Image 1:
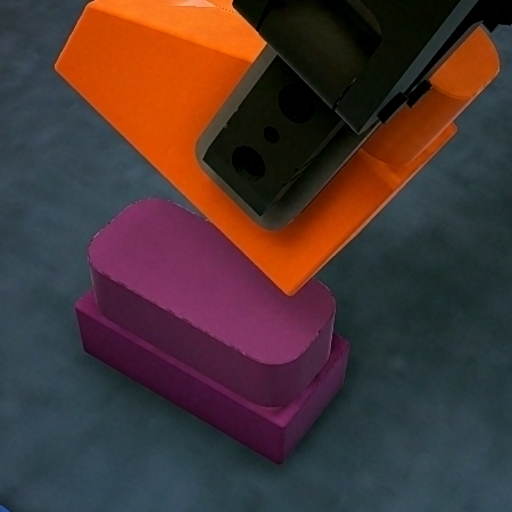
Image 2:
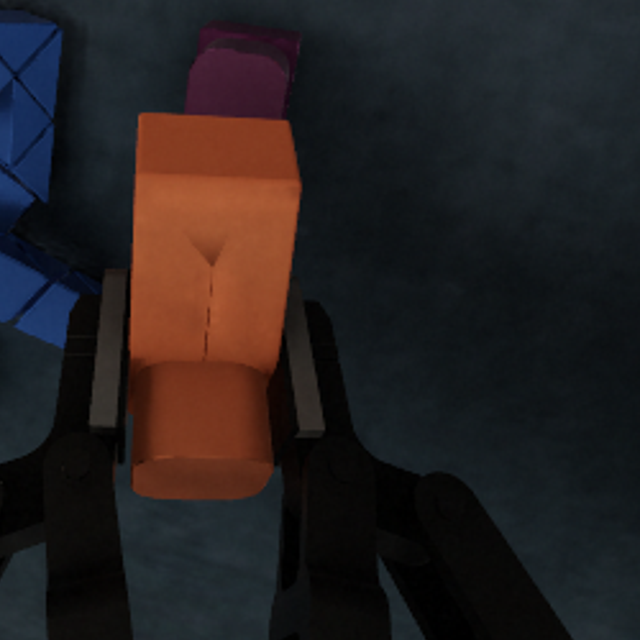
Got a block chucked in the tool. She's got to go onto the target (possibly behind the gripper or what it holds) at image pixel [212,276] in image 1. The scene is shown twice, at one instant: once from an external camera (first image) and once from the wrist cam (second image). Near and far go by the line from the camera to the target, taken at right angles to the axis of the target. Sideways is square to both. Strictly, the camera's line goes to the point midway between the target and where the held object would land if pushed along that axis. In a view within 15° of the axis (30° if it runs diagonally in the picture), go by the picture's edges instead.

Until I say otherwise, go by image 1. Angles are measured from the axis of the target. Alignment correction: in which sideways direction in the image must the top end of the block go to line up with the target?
Left
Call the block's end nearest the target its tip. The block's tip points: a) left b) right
a
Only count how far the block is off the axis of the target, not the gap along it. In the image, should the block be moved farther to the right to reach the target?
No
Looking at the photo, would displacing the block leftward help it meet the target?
Yes
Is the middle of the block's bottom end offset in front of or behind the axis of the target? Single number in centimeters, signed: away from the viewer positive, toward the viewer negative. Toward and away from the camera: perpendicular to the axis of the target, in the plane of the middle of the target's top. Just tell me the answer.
-0.13
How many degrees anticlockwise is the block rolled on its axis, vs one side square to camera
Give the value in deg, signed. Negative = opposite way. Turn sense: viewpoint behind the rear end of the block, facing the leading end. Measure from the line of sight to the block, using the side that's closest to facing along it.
-12
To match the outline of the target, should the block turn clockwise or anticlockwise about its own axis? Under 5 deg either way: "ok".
ok
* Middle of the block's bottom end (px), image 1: (216, 156)
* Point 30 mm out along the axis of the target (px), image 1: (209, 188)
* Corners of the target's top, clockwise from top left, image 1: (70, 255), (148, 186), (351, 296), (283, 377)
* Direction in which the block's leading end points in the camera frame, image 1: [-0.59, 0.50, 0.63]
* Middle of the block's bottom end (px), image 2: (200, 215)
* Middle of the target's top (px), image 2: (225, 151)
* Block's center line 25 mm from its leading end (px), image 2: (203, 304)
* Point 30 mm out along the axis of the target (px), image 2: (209, 190)
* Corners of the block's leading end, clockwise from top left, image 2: (138, 110), (291, 118), (243, 289), (134, 284)
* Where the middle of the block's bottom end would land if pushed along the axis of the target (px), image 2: (224, 157)
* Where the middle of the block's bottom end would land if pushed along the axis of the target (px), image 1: (218, 280)
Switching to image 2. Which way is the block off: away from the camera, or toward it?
away
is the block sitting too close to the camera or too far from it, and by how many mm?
too far from the camera, 2.0 mm
